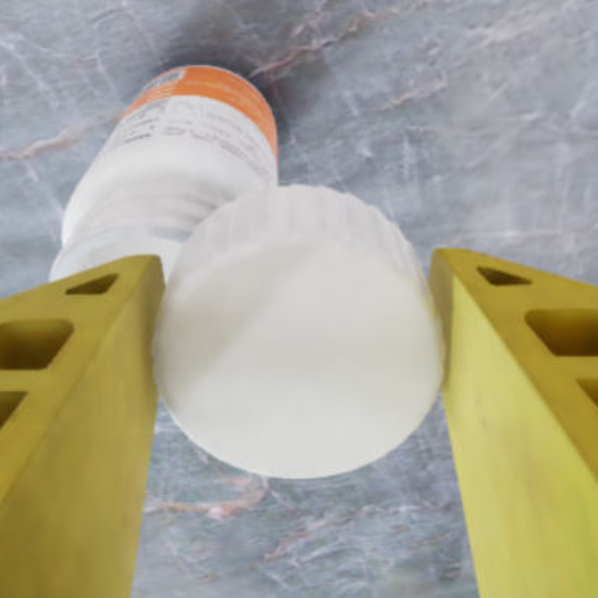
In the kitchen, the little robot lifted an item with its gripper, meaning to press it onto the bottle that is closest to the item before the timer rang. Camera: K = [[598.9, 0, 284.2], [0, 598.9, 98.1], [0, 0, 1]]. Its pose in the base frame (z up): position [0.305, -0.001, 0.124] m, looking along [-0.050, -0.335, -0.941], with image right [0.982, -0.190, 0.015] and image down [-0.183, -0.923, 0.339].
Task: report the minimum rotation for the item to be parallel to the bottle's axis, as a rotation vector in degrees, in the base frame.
[4, 1, 0]
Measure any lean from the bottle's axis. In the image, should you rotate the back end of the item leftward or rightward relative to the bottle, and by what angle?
Rightward, 2°
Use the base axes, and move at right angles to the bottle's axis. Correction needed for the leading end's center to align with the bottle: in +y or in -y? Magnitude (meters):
-y, 0.0005 m
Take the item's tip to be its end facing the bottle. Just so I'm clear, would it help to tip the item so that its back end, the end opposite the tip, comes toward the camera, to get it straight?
No
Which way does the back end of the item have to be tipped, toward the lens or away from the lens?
Away from the lens
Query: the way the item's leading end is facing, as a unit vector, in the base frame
[0.01, -0.07, -1.00]
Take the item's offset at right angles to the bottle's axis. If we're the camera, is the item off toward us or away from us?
toward us
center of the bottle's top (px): (150, 316)
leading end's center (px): (296, 302)
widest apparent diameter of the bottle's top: 212 px
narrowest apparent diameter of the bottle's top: 172 px
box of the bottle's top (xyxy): [42, 225, 254, 397]
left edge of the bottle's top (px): (41, 305)
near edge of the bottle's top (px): (157, 224)
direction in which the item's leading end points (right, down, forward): [0.01, -0.28, 0.96]
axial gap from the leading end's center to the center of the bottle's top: 0.0032 m
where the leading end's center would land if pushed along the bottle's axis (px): (296, 289)
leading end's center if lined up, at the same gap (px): (146, 329)
